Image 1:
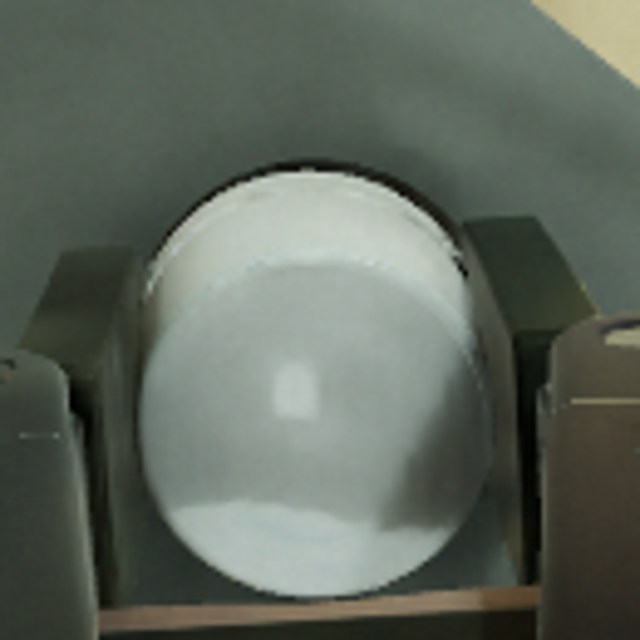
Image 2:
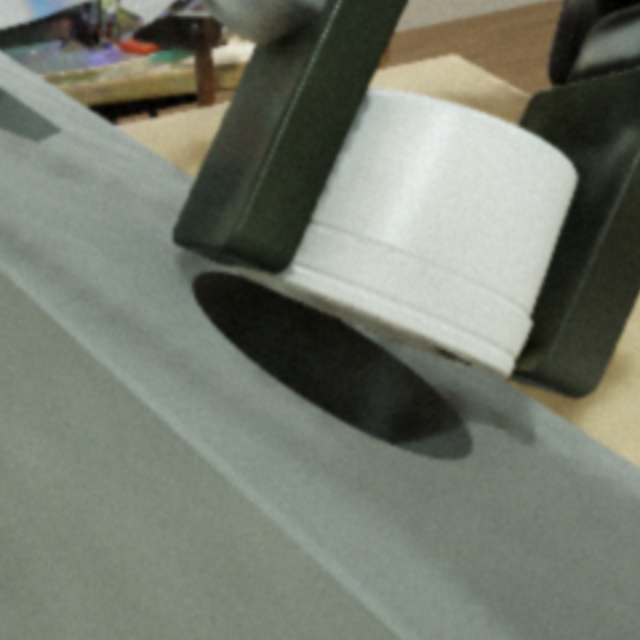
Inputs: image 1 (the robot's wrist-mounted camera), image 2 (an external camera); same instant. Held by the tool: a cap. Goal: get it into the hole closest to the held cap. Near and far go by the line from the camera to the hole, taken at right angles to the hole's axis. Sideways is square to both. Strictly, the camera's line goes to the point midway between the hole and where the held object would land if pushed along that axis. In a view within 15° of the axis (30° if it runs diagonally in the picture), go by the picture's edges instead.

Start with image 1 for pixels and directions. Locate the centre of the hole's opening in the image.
(314, 344)
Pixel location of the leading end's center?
(308, 341)
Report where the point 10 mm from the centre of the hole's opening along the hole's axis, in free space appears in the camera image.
(313, 341)
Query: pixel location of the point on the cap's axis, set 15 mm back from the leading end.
(312, 394)
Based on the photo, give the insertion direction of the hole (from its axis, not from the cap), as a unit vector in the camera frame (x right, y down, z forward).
[0.05, 0.20, 0.98]
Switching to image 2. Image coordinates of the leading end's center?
(356, 319)
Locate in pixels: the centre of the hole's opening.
(326, 353)
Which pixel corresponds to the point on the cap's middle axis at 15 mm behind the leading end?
(408, 202)
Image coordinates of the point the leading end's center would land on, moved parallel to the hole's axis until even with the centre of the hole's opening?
(330, 356)
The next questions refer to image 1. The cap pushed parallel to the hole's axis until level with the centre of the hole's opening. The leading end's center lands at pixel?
(309, 343)
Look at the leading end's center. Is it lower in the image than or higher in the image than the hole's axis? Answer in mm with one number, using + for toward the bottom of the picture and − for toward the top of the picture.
-0.1
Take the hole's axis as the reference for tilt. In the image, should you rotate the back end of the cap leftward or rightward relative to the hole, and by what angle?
Leftward, 1.9°
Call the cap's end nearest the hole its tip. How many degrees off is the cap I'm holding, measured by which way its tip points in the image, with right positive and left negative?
-1.9°
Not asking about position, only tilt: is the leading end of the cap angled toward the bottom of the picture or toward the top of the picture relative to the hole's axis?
Up
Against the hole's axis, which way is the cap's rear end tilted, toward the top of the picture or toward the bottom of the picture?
Down
